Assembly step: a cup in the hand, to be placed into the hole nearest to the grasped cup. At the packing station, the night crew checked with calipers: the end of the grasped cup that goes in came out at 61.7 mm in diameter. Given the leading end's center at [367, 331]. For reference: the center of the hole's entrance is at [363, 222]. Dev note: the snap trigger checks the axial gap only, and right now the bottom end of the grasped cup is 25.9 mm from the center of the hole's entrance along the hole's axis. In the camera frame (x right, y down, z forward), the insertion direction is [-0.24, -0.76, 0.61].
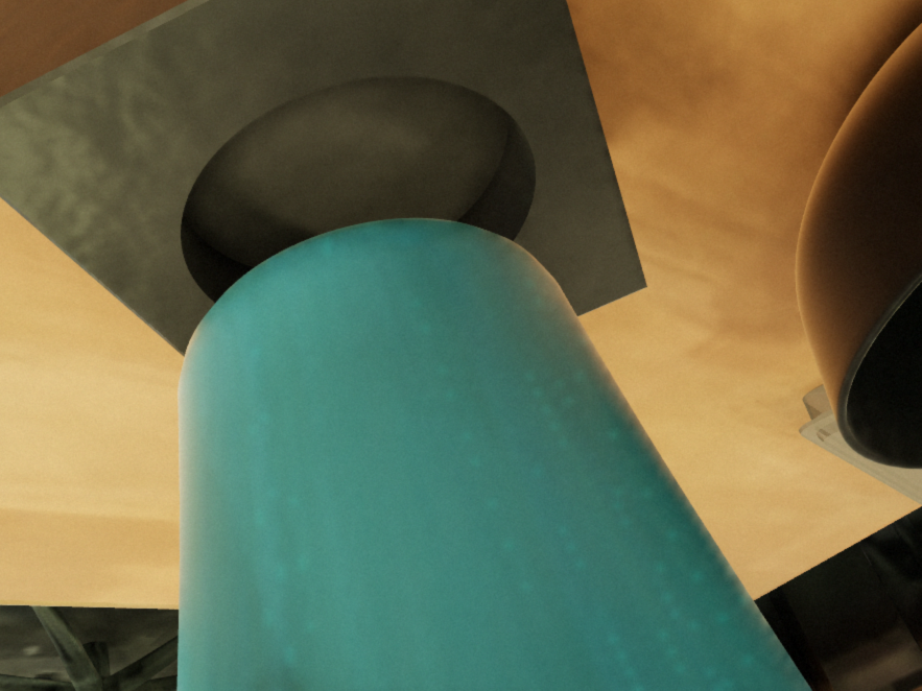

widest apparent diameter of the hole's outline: 364 px
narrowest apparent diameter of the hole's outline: 244 px
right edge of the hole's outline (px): [535, 171]
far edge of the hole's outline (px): [392, 323]
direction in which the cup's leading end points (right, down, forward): [-0.23, -0.76, 0.60]
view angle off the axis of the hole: 48°
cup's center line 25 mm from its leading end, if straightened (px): [407, 469]
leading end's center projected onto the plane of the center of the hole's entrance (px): [334, 215]

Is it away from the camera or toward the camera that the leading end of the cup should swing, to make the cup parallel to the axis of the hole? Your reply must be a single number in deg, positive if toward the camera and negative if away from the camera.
0

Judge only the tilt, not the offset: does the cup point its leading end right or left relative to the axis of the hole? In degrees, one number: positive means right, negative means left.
0

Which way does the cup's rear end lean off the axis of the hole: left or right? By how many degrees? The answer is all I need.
0°

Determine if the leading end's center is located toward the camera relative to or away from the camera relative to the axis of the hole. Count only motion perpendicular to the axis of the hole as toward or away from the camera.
toward

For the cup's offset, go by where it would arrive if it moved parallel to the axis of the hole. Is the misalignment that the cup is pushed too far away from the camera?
No

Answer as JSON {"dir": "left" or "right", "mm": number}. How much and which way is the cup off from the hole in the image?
{"dir": "left", "mm": 5}

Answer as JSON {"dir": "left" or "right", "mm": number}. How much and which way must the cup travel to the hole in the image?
{"dir": "right", "mm": 5}
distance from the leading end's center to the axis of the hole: 6 mm
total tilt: 0°
